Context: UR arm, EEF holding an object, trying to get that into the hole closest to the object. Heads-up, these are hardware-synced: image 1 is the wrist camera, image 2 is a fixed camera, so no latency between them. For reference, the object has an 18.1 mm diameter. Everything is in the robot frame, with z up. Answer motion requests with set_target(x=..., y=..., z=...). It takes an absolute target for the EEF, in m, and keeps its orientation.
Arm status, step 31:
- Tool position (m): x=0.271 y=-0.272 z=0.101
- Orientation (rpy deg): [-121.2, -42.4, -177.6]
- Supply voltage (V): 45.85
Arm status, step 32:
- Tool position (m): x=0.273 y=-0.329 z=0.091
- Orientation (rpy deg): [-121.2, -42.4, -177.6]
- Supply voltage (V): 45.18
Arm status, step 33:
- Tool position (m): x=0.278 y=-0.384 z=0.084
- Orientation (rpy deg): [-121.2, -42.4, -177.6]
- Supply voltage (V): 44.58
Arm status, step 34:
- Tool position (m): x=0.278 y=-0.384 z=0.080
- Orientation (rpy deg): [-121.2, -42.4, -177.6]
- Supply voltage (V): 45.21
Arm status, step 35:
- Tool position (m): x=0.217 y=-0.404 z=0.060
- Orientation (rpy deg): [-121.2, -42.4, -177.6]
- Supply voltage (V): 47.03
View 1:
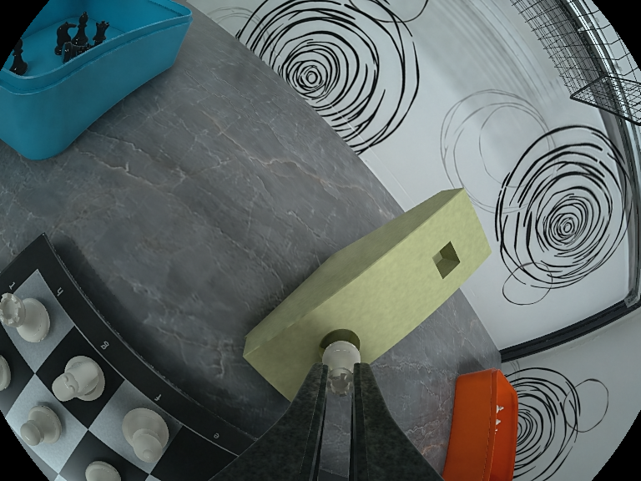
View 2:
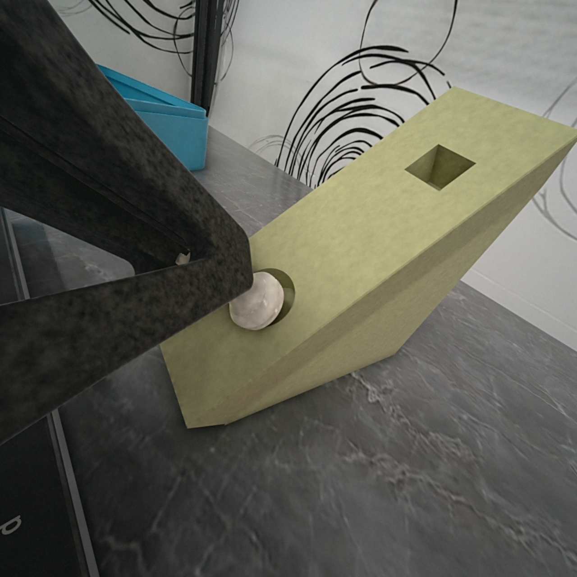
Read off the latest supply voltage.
47.03 V

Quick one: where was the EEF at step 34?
x=0.278 y=-0.384 z=0.080

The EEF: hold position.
set_target(x=0.217, y=-0.404, z=0.060)
